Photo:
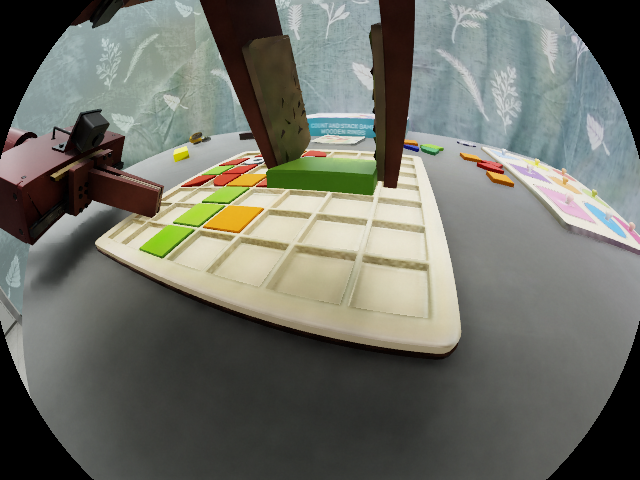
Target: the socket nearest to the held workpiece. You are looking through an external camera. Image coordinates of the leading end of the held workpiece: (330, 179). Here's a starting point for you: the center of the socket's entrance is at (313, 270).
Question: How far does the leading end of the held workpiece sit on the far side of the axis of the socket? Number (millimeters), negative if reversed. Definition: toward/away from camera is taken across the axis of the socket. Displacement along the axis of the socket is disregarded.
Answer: -0.8

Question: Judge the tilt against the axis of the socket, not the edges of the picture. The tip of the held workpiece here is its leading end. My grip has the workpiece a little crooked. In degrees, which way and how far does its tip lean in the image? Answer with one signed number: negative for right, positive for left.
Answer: 2.7°

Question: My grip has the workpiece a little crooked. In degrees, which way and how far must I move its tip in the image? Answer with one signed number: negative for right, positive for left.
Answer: -2.7°

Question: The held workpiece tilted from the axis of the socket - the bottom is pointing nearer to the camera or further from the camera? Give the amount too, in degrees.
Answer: 7.1 degrees nearer

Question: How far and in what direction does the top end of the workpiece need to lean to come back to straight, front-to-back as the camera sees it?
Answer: 7.1° toward the camera

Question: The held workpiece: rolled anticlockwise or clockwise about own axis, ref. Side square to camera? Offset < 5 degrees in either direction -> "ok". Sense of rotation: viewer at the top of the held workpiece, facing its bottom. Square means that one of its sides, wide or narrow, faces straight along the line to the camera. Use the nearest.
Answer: clockwise
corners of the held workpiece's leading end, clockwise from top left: (266, 188), (304, 169), (379, 174), (373, 195)
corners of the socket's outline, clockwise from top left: (294, 244), (357, 254), (339, 306), (264, 288)
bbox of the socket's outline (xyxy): [264, 244, 357, 306]
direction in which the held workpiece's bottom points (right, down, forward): [0.01, 0.89, 0.46]
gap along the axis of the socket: 34.6 mm
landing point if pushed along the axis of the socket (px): (333, 271)
